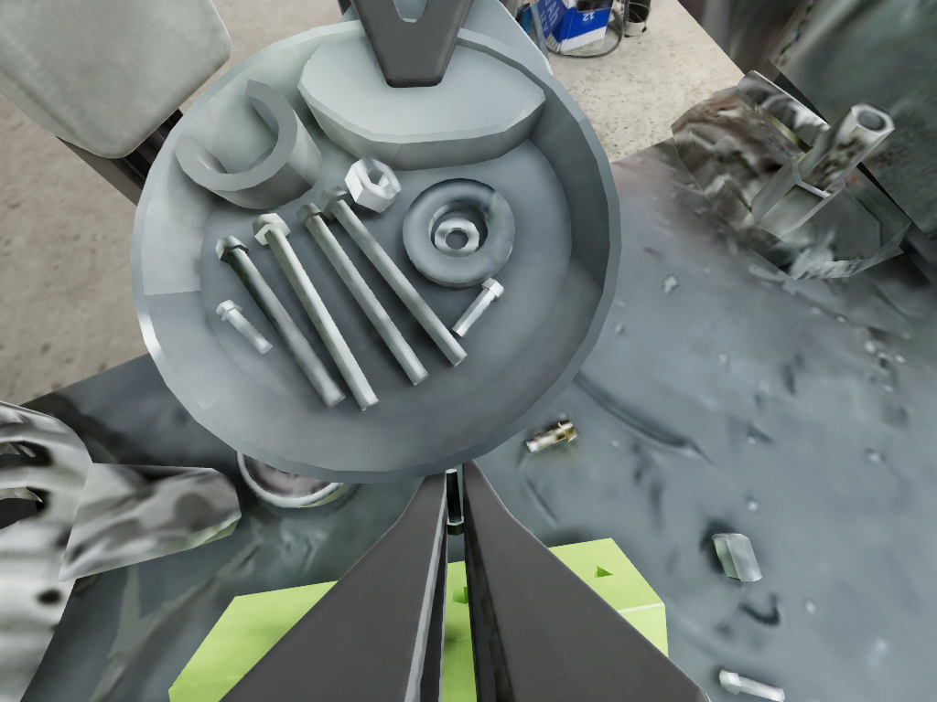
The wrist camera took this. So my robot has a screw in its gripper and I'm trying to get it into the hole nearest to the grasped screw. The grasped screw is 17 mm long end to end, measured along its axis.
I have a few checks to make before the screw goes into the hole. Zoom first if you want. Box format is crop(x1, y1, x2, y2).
crop(350, 470, 540, 660)
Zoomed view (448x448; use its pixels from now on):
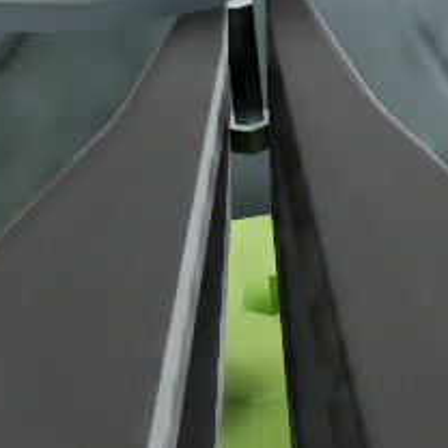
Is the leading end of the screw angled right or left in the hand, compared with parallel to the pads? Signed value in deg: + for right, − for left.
5
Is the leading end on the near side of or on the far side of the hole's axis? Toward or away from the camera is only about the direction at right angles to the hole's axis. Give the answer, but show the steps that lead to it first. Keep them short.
Leading end at [251, 144], hole at [270, 295]
Gap along the axis ≈ 19.3 mm
Pushed straight in, it lands at [269, 299]
Its miss has a component of 4.1 px to the near side
Scale that way ≈ 5.88 px/mm
Offset = 4.1 / 5.88 = 0.7 mm
Final answer: Near side
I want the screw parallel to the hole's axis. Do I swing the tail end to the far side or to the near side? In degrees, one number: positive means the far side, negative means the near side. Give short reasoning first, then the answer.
If it were straight, the screw would be seen about 61° from end-on
It's seen about 66° from end-on
Its tail end leans 66 - 61 = 5° to the far side, so its leading end points to the near side
Final answer: -5
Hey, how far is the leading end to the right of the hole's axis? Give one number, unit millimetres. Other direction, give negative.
-0.2
